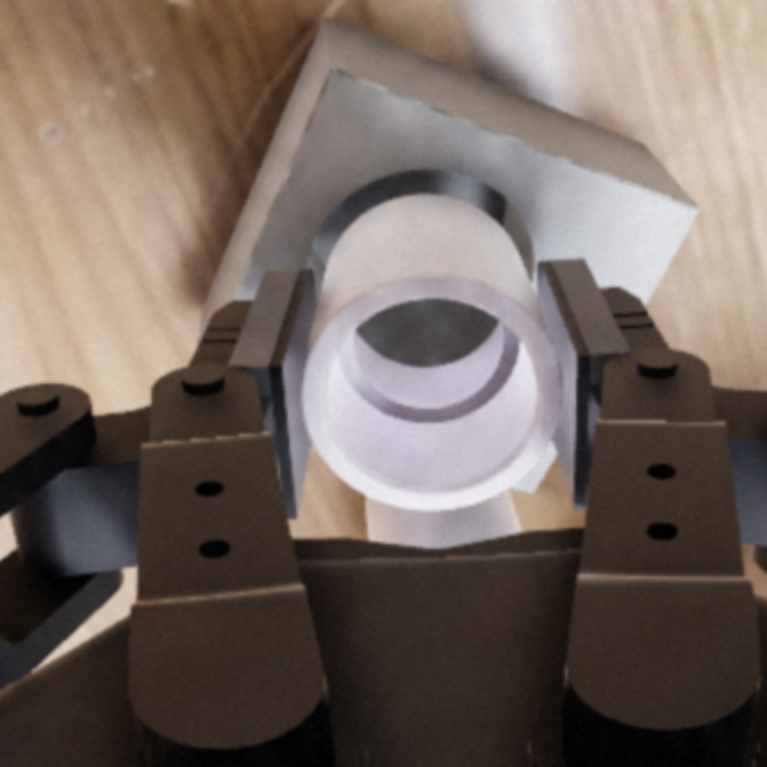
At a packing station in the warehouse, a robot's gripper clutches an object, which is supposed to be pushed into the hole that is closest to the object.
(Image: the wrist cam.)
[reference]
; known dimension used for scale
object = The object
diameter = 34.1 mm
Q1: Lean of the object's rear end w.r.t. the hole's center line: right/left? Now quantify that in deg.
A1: Left, 3 deg
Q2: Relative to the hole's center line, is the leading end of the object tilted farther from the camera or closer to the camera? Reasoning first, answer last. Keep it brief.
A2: If it were straight, the object would be seen about 30° from end-on
It's seen about 19° from end-on
Its rear end leans 30 - 19 = 11° closer to the camera, so its leading end points farther from the camera
Answer: Farther
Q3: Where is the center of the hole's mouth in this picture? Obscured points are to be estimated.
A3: (421, 274)
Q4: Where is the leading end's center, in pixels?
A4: (425, 290)
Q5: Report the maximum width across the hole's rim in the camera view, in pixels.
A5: 229 px
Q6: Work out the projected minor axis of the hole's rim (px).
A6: 197 px
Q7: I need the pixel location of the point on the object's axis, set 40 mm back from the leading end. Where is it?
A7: (431, 388)
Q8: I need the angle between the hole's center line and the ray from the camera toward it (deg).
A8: 30 deg
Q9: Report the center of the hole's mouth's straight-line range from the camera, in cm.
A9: 18.0 cm
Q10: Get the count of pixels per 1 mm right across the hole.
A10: 5.8
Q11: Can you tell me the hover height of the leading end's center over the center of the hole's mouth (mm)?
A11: 5.5 mm
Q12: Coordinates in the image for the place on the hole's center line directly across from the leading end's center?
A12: (425, 290)
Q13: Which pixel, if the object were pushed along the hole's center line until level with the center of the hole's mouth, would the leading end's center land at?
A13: (421, 275)
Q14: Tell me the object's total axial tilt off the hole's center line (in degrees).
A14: 12 deg
